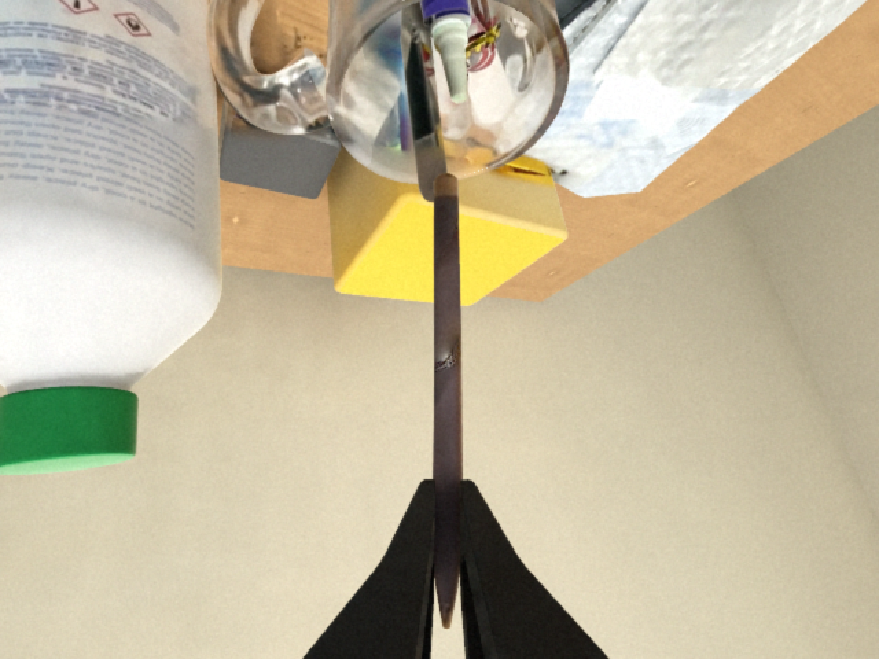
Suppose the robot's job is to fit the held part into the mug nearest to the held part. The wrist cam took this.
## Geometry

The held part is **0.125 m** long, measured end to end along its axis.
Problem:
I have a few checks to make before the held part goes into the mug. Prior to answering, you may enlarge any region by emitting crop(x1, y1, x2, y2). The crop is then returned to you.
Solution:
crop(160, 0, 620, 460)
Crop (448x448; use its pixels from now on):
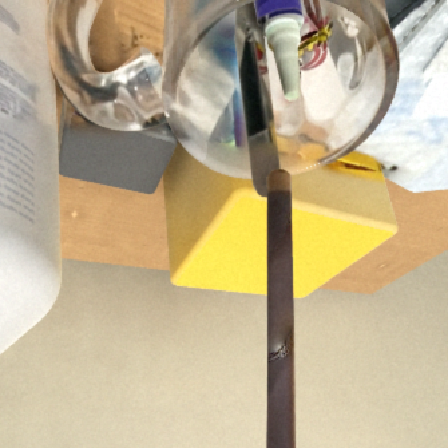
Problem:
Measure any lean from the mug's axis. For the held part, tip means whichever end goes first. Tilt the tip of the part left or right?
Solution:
Left
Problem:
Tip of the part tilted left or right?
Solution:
Right
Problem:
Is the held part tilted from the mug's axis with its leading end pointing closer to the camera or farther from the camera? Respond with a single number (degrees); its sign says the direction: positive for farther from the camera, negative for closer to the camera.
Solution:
1
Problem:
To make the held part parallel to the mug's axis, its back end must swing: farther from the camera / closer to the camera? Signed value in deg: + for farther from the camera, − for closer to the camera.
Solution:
1
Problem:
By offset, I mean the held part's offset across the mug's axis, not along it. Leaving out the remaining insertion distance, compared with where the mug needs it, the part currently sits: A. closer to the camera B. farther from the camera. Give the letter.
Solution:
B
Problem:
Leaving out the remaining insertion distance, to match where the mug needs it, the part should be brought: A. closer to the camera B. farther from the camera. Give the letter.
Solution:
A
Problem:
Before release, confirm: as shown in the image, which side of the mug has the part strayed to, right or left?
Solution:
Left
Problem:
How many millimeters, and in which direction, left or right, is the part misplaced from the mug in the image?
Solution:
5.0 mm, left
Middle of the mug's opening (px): (282, 107)
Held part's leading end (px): (279, 173)
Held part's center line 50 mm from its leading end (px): (279, 314)
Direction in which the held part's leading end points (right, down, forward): [0.00, -0.94, 0.33]
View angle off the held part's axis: 51°
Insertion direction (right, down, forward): [-0.14, -0.93, 0.33]
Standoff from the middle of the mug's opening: 13.3 mm
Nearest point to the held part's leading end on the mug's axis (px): (289, 140)
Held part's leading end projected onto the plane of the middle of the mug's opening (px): (273, 142)
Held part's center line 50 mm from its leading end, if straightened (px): (304, 312)
